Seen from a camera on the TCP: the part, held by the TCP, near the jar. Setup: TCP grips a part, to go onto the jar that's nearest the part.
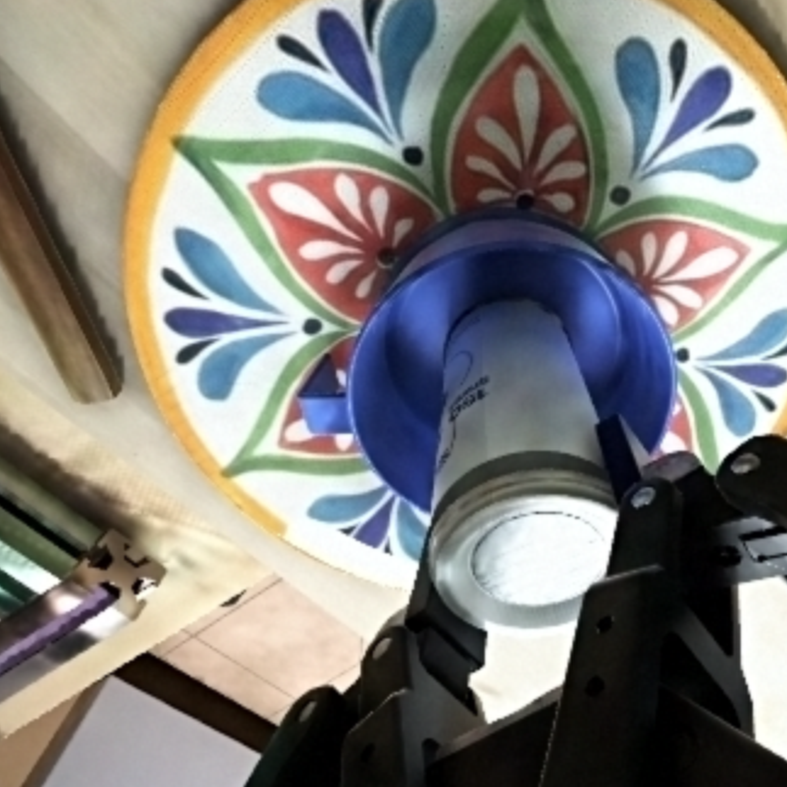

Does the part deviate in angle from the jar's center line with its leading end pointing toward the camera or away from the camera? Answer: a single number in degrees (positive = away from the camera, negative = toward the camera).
-5
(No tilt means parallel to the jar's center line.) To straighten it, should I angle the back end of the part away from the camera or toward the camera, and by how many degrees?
Toward the camera, 5 degrees
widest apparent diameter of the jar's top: 207 px
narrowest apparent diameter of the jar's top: 157 px
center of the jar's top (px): (534,537)
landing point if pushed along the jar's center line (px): (537,535)
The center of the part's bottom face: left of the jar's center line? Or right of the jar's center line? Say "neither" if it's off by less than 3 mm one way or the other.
neither
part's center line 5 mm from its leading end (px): (541,569)
